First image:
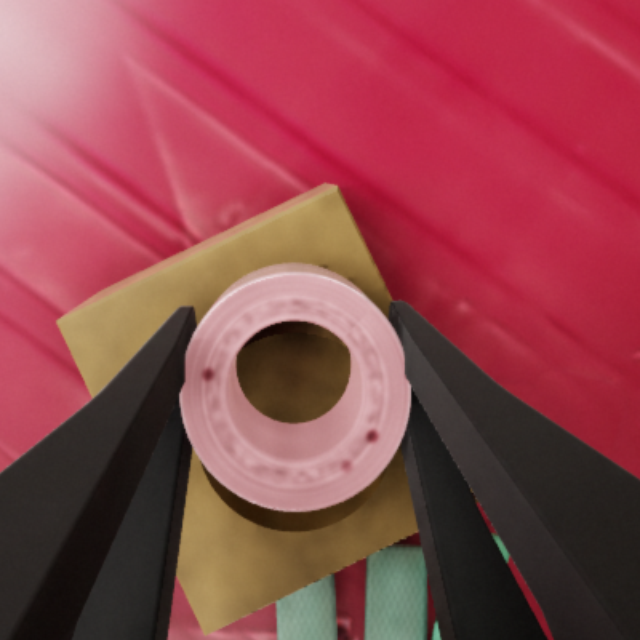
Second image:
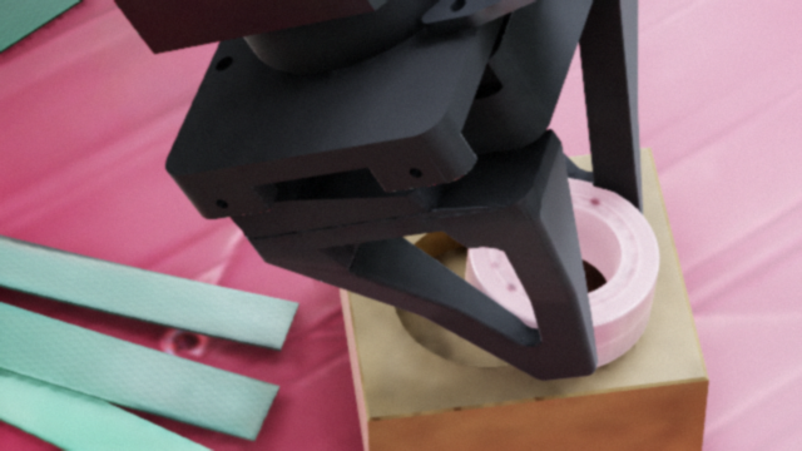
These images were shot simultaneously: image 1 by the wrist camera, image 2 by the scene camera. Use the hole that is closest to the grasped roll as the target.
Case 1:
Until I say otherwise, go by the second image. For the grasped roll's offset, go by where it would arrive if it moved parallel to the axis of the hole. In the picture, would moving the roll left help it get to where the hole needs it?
Yes
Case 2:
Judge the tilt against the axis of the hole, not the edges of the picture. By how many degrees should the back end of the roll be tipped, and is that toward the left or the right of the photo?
4.2°, toward the left.
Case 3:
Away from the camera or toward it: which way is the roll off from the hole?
toward
